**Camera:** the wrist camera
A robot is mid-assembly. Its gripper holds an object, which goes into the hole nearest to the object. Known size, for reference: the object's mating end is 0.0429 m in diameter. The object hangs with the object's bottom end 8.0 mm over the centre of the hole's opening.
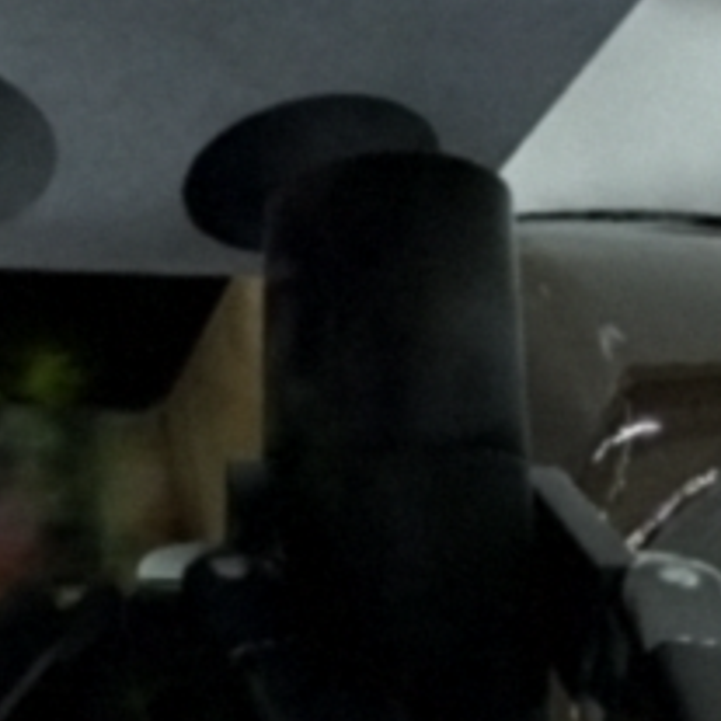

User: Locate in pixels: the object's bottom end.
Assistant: (386, 209)
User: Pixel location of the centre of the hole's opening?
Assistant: (311, 183)
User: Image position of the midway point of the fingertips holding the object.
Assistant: (385, 512)
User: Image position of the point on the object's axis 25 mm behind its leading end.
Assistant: (390, 345)
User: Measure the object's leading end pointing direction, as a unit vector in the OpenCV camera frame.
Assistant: [0.01, -0.97, 0.26]
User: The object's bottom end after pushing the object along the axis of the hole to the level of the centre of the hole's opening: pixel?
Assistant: (377, 171)
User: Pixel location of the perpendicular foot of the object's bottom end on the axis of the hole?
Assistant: (319, 220)
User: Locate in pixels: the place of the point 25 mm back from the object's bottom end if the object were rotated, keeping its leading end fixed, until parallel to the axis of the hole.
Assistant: (416, 335)
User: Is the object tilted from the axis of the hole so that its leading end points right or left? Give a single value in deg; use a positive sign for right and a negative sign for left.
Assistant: 10
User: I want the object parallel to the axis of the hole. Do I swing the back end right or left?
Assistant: Right
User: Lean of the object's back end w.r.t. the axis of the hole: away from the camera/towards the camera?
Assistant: Away
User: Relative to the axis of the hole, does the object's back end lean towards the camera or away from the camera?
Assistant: Away
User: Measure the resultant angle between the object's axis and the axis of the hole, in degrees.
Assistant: 12
